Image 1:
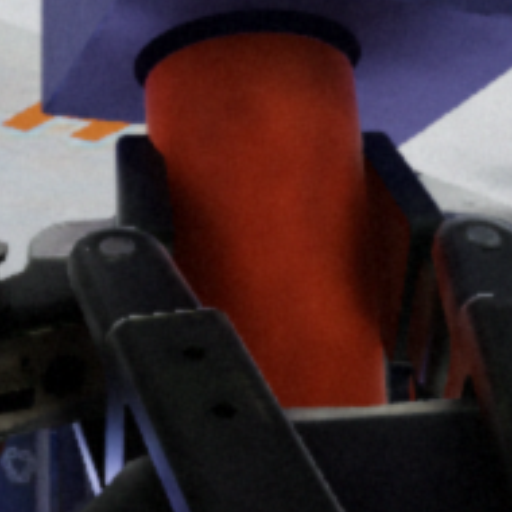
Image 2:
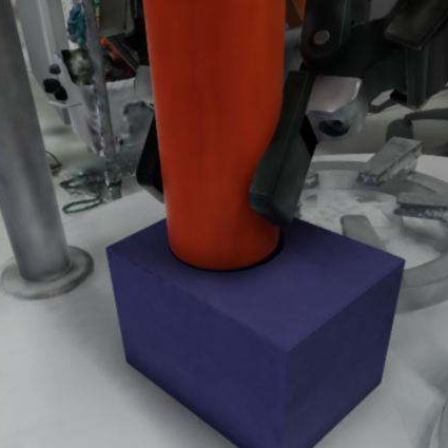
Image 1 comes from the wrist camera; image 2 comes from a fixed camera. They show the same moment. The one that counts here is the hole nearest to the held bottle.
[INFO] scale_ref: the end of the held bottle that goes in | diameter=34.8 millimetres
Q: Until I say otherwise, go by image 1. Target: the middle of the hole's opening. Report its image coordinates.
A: (247, 64)
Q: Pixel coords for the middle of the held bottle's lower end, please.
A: (248, 76)
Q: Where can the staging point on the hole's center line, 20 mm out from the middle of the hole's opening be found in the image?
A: (258, 180)
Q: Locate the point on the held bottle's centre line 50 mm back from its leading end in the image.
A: (269, 379)
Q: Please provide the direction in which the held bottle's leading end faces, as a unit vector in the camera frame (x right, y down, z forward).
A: [0.00, -0.91, 0.41]
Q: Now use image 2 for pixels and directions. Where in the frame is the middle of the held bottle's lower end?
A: (223, 241)
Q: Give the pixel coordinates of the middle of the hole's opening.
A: (226, 240)
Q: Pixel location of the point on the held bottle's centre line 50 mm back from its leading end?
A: (217, 79)
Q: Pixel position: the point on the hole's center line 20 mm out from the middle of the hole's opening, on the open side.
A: (224, 182)
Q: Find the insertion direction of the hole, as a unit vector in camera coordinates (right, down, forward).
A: [0.08, 0.80, 0.60]
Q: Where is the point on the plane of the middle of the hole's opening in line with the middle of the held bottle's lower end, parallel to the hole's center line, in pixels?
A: (223, 244)
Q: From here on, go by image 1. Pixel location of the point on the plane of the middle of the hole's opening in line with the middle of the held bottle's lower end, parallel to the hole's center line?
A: (248, 71)
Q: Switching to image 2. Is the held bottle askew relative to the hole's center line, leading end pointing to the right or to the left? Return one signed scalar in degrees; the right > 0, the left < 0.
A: 0
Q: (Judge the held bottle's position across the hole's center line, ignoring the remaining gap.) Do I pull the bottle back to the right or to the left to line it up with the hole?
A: right
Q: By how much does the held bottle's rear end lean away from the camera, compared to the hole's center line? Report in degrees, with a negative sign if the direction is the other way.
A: 0
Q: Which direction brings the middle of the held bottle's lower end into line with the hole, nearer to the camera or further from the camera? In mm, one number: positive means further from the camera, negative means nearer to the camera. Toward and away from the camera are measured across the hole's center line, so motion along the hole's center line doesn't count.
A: 3
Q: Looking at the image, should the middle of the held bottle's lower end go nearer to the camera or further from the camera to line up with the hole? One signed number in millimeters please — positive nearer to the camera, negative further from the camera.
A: -3
